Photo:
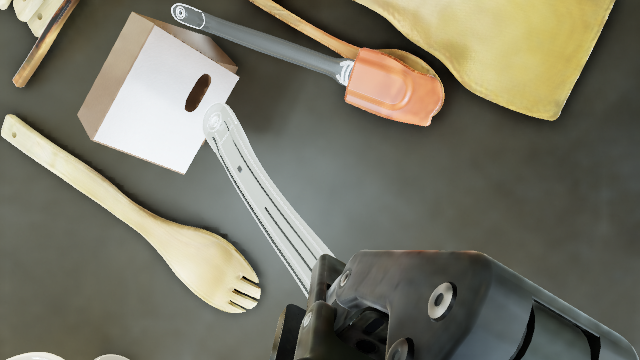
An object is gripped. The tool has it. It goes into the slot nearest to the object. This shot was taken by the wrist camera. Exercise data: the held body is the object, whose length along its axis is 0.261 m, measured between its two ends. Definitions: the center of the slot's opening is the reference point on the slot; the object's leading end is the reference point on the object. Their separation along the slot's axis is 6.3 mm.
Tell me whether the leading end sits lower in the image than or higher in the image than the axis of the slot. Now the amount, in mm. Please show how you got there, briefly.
Leading end at [209, 110], slot at [197, 93]
Gap along the axis ≈ 6.3 mm
Pushed straight in, it lands at [205, 107]
Its miss has a component of 15.3 px toward the bottom of the picture
Scale that way ≈ 1.6 px/mm
Offset = 15.3 / 1.6 = 9.6 mm
=> lower, 9.6 mm
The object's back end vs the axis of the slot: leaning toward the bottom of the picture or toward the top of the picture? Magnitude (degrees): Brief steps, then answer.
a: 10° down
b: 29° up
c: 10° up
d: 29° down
Leading end at [209, 110]
50 mm back along its center line: [238, 155]
If it were straight, that would be at [246, 139]
The difference has a component of 15.5 px toward the bottom of the picture
At about 1.73 px/mm, that's 15.5 / 1.73 = 9.0 mm
Its back end leans asin(9.0 / 50) = 10° that way, so its leading end points toward the top of the picture
=> a
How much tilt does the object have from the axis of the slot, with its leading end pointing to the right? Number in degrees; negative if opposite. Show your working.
Leading end at [209, 110]
50 mm back along its center line: [238, 155]
If it were straight, that would be at [246, 139]
The difference has a component of 8.2 px to the left
At about 1.81 px/mm, that's 8.2 / 1.81 = 4.5 mm
Its back end leans asin(4.5 / 50) = 5° that way, so its leading end points to the right
=> 5
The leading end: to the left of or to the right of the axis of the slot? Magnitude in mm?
right, 3.5 mm
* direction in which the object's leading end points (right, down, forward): [-0.48, -0.59, 0.65]
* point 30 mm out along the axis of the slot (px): [217, 107]
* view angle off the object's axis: 34°
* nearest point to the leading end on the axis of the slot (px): [201, 95]
